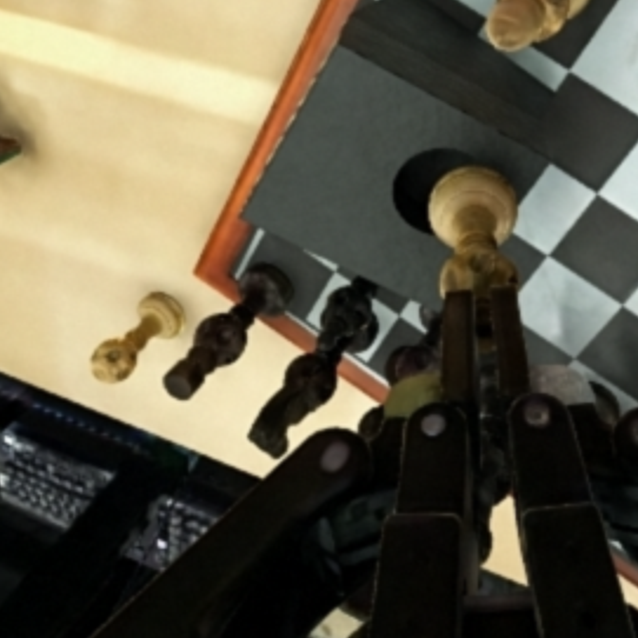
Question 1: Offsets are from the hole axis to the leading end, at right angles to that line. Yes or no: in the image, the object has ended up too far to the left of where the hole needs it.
No

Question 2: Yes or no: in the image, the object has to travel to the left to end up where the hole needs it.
Yes

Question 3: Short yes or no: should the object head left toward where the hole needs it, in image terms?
Yes

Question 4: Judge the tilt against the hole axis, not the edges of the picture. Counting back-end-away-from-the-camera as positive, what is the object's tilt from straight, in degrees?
-2 degrees

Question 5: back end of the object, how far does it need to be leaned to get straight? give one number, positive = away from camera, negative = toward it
+2°

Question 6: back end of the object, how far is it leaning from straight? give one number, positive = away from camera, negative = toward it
-2°
